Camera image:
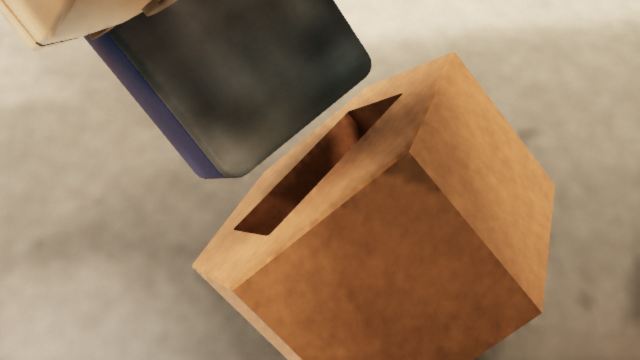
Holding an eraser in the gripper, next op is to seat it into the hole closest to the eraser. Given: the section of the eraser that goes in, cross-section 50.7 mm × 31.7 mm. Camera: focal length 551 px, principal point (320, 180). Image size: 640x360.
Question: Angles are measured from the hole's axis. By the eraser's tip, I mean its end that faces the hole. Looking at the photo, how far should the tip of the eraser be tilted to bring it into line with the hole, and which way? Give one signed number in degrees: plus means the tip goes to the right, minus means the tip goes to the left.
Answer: 6°
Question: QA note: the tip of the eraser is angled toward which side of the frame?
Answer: Left
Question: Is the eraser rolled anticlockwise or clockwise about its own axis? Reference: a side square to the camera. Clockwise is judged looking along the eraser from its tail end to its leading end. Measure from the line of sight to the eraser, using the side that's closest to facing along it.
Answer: Anticlockwise
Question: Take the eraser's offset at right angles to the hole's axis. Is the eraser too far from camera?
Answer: Yes
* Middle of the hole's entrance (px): (314, 164)
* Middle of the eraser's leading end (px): (287, 128)
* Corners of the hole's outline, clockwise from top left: (348, 111), (403, 92), (268, 236), (232, 229)
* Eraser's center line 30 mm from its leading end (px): (221, 35)
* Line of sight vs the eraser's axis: 81°
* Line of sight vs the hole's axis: 77°
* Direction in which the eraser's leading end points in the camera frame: [0.56, 0.79, 0.26]
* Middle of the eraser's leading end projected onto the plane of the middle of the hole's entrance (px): (315, 159)
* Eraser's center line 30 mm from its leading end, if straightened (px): (212, 43)
